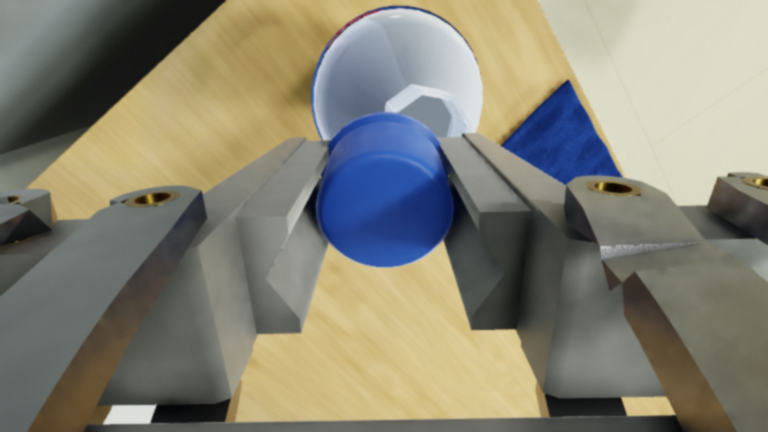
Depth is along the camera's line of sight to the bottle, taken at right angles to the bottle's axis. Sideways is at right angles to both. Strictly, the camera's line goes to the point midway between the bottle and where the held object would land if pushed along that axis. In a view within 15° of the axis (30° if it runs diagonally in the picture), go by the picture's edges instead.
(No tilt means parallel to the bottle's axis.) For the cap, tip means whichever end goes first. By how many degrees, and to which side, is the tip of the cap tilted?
9° to the right
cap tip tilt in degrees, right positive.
9
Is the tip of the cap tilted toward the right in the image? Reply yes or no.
yes
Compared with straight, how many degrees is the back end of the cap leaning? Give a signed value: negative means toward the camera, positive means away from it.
+4°
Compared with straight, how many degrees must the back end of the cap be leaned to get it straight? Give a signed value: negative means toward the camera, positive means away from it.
-4°
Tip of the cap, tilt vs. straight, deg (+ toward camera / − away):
4°
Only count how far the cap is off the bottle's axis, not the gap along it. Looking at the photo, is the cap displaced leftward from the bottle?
Yes
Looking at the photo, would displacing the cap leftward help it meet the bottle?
No
